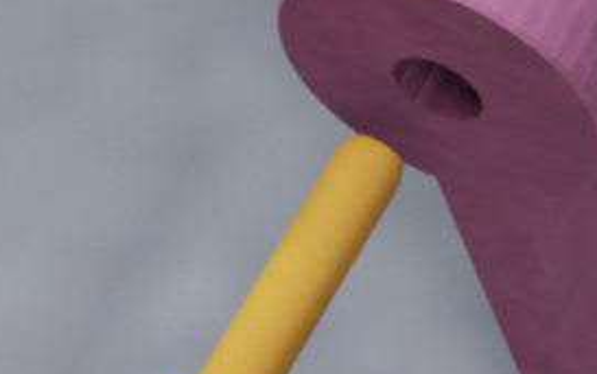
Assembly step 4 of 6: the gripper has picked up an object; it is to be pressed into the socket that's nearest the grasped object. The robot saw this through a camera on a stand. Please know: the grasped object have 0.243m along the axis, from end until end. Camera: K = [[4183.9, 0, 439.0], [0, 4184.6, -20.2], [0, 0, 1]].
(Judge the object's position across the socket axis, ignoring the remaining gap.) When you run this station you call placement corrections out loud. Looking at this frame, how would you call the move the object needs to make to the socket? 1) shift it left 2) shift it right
2

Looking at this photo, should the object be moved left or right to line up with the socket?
It should be moved right.

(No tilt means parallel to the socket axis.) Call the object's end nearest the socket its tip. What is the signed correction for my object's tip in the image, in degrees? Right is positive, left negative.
-2°

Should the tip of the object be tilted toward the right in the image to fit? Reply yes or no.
no

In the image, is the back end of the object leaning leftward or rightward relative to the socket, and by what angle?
Leftward, 2°

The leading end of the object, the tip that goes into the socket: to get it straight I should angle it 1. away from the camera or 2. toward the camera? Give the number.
1

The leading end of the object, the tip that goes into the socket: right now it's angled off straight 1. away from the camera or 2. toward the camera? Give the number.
2
